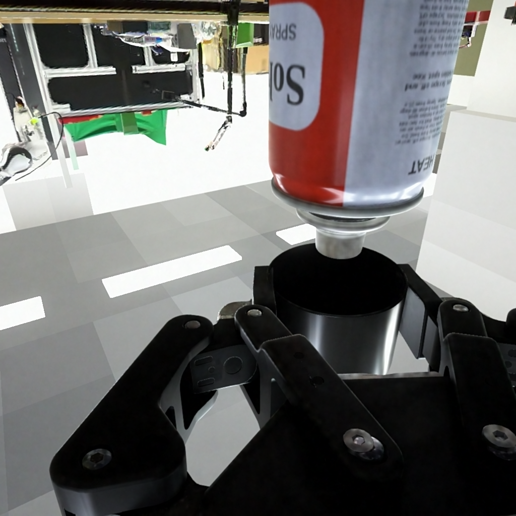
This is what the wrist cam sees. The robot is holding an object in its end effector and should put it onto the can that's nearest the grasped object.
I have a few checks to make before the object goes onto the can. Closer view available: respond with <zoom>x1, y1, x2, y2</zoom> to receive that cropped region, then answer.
<zoom>200, 210, 430, 440</zoom>
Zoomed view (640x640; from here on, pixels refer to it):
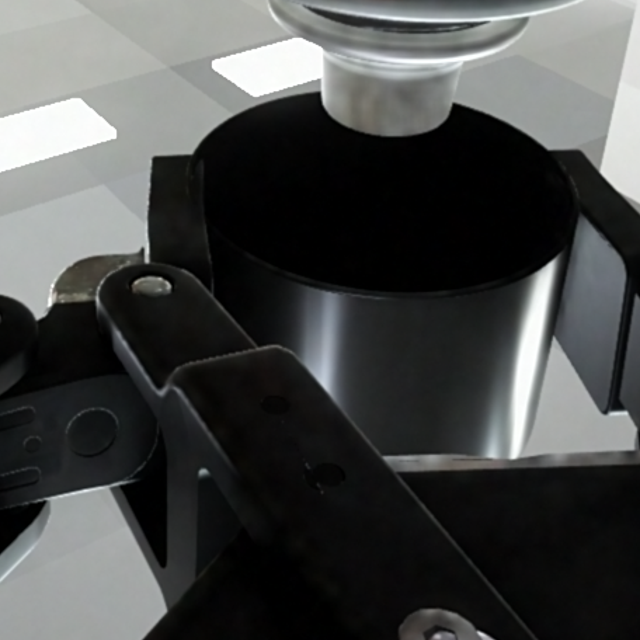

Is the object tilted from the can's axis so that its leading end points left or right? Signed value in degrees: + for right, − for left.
-1

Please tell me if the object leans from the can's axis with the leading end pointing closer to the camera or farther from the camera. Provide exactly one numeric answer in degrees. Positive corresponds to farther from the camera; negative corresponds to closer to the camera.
0

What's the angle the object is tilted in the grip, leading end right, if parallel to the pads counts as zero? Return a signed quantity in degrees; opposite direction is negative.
0

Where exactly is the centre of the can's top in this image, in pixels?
(385, 108)

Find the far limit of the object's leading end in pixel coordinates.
(387, 89)

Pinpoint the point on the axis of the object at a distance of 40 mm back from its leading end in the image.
(357, 396)

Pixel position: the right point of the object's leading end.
(579, 197)

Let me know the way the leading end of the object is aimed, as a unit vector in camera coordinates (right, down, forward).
[-0.02, -0.87, -0.50]

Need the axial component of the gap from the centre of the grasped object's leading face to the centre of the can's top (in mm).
10.7 mm

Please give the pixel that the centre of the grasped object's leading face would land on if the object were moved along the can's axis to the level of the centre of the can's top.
(385, 108)
